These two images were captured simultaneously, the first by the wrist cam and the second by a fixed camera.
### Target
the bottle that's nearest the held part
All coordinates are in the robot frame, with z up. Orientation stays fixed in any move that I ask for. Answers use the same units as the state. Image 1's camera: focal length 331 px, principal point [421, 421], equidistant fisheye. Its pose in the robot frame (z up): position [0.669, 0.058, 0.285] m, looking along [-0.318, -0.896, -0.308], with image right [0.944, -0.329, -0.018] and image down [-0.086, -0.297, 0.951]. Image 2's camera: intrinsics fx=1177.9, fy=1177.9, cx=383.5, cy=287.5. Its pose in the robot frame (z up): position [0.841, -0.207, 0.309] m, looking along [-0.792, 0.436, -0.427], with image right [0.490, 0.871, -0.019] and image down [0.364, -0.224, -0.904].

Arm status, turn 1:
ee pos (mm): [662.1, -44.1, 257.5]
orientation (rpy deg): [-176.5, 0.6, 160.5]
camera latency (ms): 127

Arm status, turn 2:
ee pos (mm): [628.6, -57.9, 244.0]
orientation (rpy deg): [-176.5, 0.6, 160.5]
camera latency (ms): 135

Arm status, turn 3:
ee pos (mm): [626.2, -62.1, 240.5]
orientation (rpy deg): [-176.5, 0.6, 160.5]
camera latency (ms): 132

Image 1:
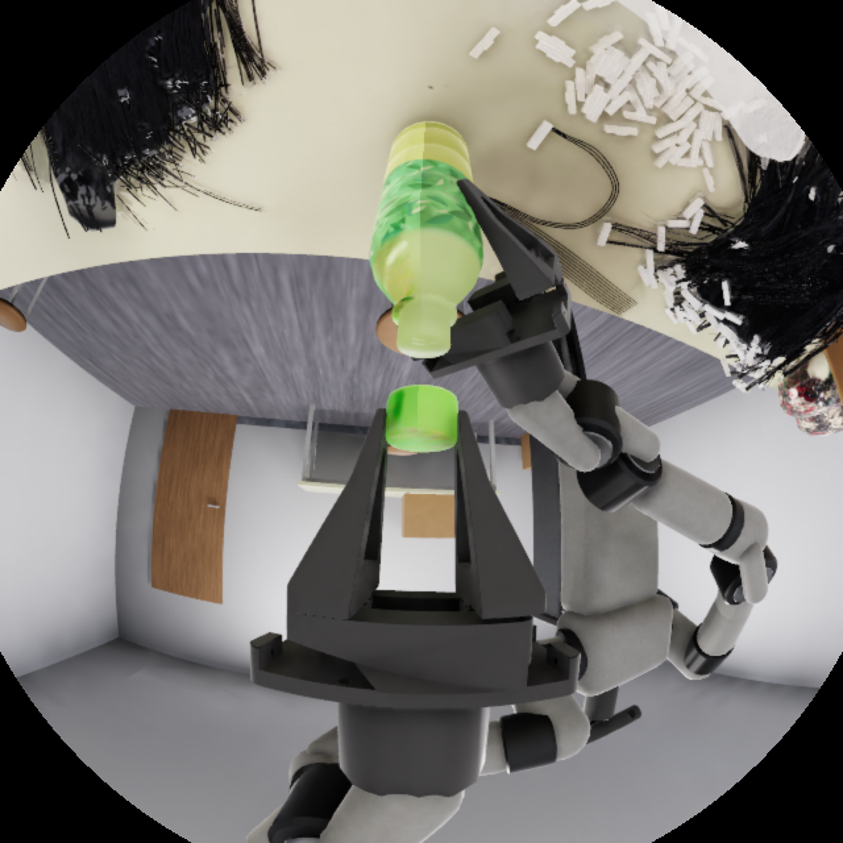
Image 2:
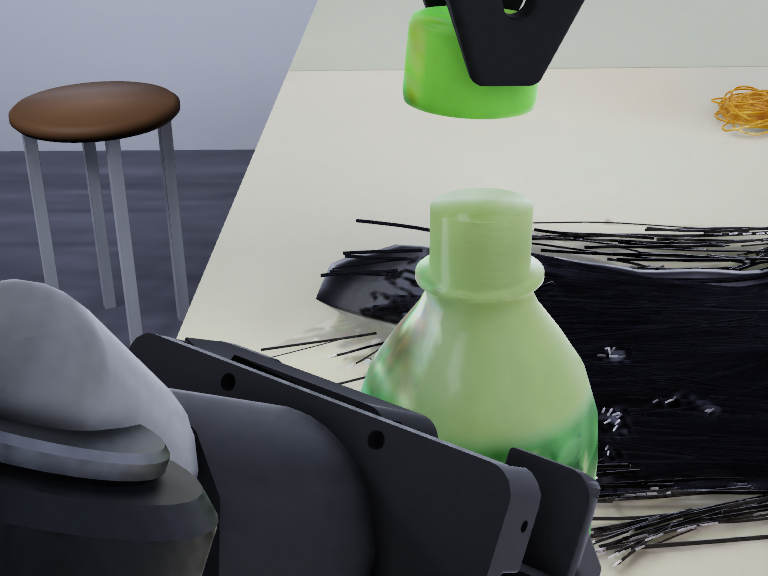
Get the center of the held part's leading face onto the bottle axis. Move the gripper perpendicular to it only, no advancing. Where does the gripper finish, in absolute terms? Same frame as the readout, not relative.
[627.3, -58.9, 240.5]
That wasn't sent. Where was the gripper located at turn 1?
[662.1, -44.1, 257.5]
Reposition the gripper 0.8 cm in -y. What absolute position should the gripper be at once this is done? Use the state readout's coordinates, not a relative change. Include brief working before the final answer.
Now at [626.2, -62.1, 240.5]
Move by [0.0, -8.0, 0.0]
x: 626.2 + 0.0 = 626.2
y: -62.1 - 8.0 = -70.1
z: 240.5 + 0.0 = 240.5
Answer: [626.2, -70.1, 240.5]
